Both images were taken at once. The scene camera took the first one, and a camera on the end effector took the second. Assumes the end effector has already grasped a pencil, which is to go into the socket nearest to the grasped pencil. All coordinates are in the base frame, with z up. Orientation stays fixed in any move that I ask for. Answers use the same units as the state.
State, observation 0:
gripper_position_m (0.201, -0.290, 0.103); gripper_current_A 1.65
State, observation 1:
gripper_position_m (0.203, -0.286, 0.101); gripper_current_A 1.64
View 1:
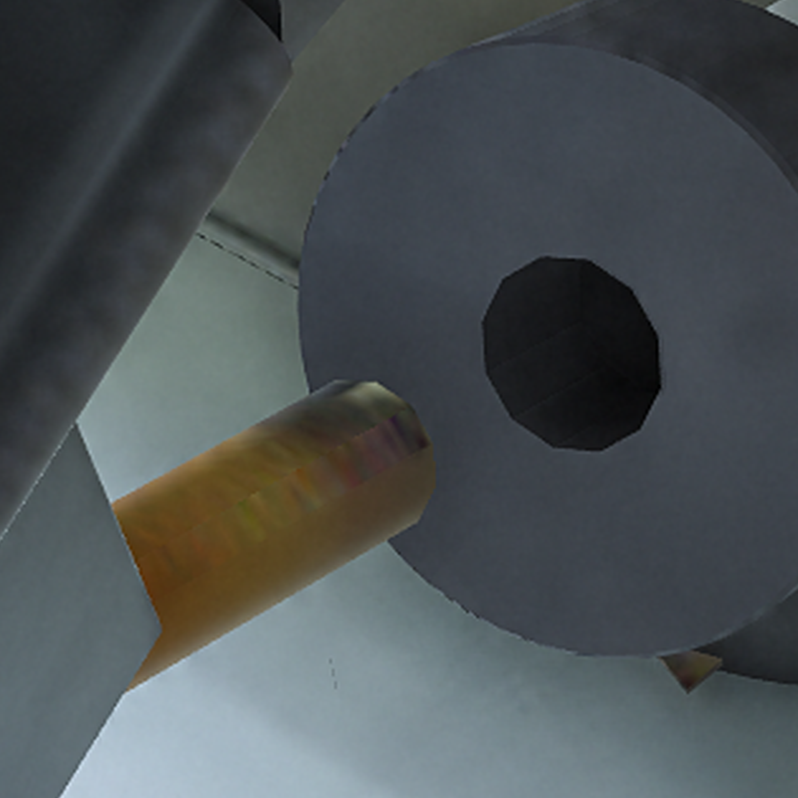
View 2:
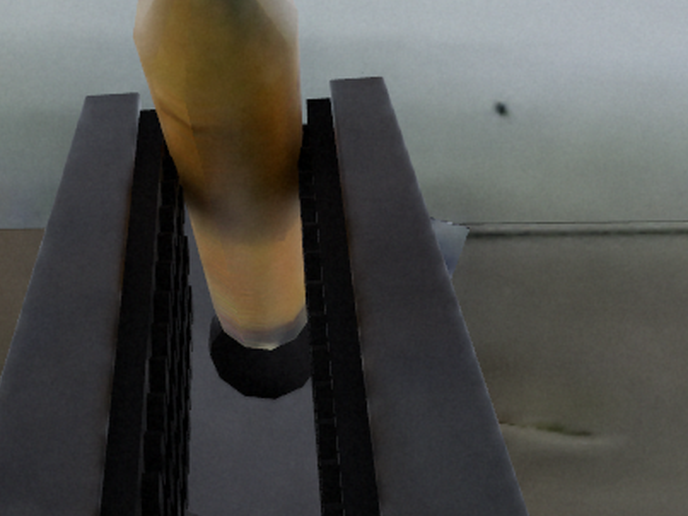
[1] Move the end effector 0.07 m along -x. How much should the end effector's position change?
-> (-0.070, 0.000, 0.000)
